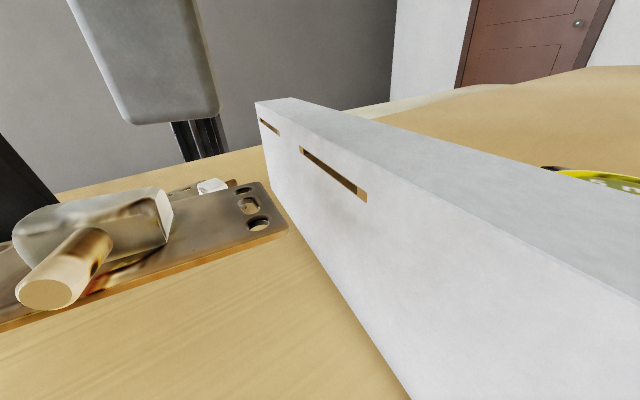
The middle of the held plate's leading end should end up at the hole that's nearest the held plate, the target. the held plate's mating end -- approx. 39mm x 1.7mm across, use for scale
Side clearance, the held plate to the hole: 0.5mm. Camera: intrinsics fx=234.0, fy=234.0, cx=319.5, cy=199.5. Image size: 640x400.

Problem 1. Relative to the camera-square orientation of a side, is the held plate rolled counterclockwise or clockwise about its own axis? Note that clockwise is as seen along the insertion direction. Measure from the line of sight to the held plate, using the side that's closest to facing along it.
Clockwise

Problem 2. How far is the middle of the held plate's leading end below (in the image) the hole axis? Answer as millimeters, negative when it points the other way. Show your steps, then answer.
Leading end at [273, 200], hole at [324, 167]
Gap along the axis ≈ 20.9 mm
Pushed straight in, it lands at [334, 183]
Its miss has a component of 17.9 px toward the bottom of the picture
Scale that way ≈ 2.96 px/mm
Offset = 17.9 / 2.96 = 6.0 mm
=> 6.0

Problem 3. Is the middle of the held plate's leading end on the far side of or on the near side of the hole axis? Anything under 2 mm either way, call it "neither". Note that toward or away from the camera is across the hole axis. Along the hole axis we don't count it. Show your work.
Leading end at [273, 200], hole at [324, 167]
Gap along the axis ≈ 20.9 mm
Pushed straight in, it lands at [334, 183]
Its miss has a component of 4.9 px to the near side
Scale that way ≈ 1.19 px/mm
Offset = 4.9 / 1.19 = 4.1 mm
=> Near side

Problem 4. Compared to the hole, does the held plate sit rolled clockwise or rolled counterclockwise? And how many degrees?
Counterclockwise, 6 deg

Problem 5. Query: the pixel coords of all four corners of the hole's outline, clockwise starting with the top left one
[302, 148], [357, 186], [357, 195], [303, 154]

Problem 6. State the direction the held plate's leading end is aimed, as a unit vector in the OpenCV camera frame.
[0.90, -0.27, 0.35]

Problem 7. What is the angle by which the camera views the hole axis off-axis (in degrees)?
67 deg

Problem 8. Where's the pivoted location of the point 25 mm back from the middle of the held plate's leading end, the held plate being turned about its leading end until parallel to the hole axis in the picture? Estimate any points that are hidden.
[182, 226]

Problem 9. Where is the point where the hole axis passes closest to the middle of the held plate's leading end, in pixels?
[265, 182]

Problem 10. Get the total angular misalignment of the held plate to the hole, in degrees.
0 deg
